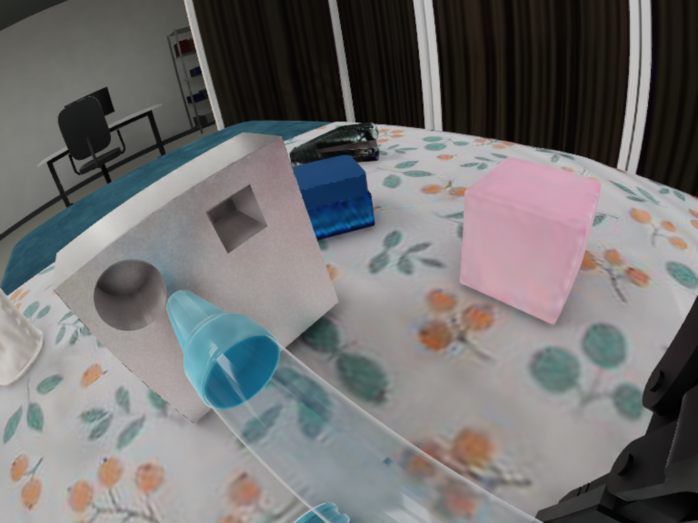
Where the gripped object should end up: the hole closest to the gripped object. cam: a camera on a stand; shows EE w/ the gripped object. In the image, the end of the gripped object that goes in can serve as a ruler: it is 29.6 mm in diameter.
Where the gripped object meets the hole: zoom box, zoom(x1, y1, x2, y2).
zoom(30, 110, 420, 500)
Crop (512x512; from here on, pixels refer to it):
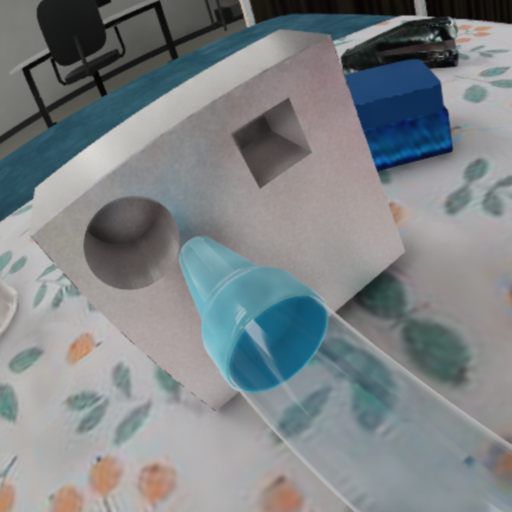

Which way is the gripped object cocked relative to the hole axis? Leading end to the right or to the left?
Left

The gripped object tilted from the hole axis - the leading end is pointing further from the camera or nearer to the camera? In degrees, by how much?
7 deg nearer

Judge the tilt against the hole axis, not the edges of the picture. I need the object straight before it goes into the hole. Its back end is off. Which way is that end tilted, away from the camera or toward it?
Away from the camera.

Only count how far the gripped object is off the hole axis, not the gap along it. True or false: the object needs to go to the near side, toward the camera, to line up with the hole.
True

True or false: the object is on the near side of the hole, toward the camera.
False

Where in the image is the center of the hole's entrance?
(132, 245)

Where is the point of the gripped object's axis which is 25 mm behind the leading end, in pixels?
(236, 299)

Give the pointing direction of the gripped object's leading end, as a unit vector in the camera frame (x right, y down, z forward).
[-0.75, -0.41, 0.51]

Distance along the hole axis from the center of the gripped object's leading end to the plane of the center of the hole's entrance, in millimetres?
8.3 mm

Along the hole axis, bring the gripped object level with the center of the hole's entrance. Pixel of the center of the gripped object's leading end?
(188, 240)

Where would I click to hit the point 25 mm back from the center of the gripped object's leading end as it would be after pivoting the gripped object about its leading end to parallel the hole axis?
(225, 295)
